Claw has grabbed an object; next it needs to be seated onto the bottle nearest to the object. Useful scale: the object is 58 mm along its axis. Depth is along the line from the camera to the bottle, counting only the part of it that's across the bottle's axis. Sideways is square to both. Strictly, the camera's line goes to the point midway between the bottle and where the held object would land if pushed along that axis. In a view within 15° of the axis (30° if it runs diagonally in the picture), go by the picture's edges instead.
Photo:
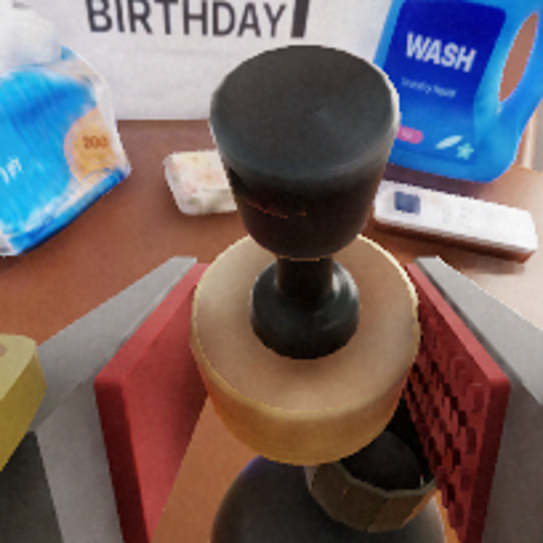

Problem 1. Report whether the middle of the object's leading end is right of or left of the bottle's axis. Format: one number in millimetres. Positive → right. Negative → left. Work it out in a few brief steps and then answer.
Lower end at [304, 376], bottle at [387, 432]
Gap along the axis ≈ 15.1 mm
Pushed straight on, it lands at [293, 419]
Its miss has a component of 92.5 px left
Scale that way ≈ 4.58 px/mm
Offset = 92.5 / 4.58 = 20.2 mm
Final answer: -20.2

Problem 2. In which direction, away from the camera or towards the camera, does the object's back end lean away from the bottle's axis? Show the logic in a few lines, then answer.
Lower end at [304, 376]
50 mm back along its center line: [304, 166]
If it were straight, that would be at [371, 118]
The difference has a component of 55.8 px towards the camera
At about 4.66 px/mm, that's 55.8 / 4.66 = 12.0 mm
Its back end leans asin(12.0 / 50) = 14° that way, so its lower end points away from the camera
Final answer: Towards

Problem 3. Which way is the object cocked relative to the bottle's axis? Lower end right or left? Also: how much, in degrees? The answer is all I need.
5° right
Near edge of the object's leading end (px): [269, 461]
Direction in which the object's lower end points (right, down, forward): [0.01, 0.40, 0.92]
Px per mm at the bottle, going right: 4.6
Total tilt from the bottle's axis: 15°
